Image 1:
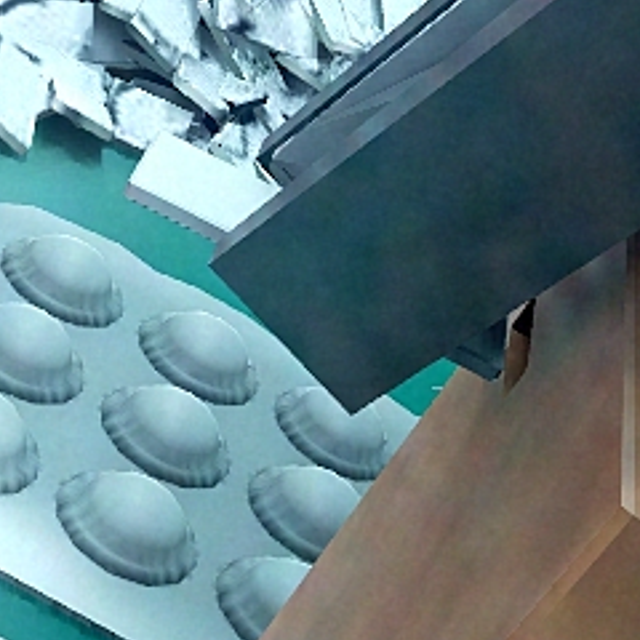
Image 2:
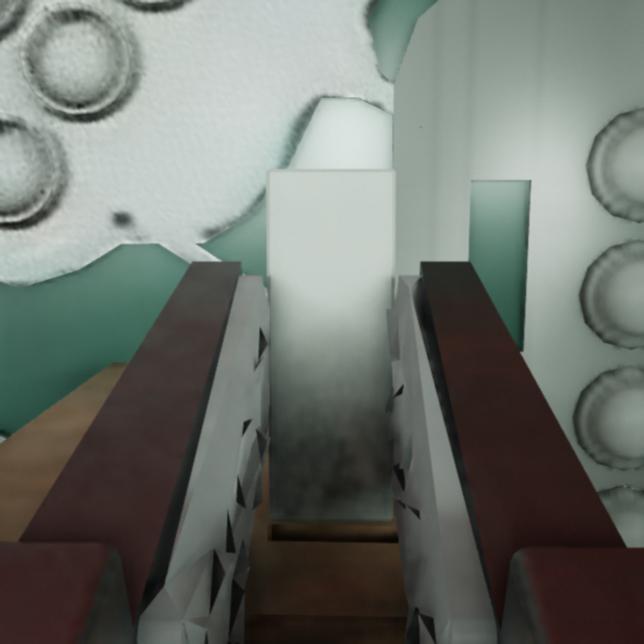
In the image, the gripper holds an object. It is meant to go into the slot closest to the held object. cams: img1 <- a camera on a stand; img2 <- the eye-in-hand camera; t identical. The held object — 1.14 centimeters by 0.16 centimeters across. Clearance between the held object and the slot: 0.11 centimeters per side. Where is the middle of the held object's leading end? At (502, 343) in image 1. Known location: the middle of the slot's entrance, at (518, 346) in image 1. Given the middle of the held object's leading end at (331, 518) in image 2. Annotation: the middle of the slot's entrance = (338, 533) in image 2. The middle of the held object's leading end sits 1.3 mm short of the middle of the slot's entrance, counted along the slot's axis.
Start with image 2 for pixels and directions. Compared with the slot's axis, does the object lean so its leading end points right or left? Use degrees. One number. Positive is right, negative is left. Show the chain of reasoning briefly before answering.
Leading end at (331, 518)
30 mm back along its center line: (330, 192)
If it were straight, that would be at (335, 191)
The difference has a component of 4.3 px left
At about 11.38 px/mm, that's 4.3 / 11.38 = 0.4 mm
Its tail end leans asin(0.4 / 30) = 1° that way, so its leading end points right
So: 1
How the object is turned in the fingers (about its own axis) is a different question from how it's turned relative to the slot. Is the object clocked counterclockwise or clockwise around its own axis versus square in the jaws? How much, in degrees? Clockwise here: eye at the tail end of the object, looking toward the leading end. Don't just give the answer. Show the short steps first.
Across its leading end, its midline runs from (269, 519) to (392, 518)
Square in the fingers, that would run from (270, 518) to (392, 519)
So it's rolled about 1° counterclockwise
So: counterclockwise, 1°
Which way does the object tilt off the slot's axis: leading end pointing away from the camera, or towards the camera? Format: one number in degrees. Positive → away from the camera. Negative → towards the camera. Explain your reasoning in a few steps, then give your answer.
If it were straight, the object would be seen about 67° from end-on
It's seen about 69° from end-on
Its tail end leans 69 - 67 = 2° away from the camera, so its leading end points towards the camera
So: -2
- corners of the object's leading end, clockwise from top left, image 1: (510, 304), (504, 369), (493, 385), (500, 320)
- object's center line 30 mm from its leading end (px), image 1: (163, 172)
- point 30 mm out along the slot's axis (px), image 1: (190, 158)
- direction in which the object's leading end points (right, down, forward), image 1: [0.89, 0.45, 0.02]
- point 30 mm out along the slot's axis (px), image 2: (343, 207)
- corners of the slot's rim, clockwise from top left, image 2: (268, 523), (409, 526), (413, 543), (264, 540)
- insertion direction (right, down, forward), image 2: [-0.01, 0.99, 0.16]
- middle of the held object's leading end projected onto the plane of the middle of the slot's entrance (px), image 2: (331, 532)
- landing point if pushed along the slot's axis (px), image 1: (517, 352)
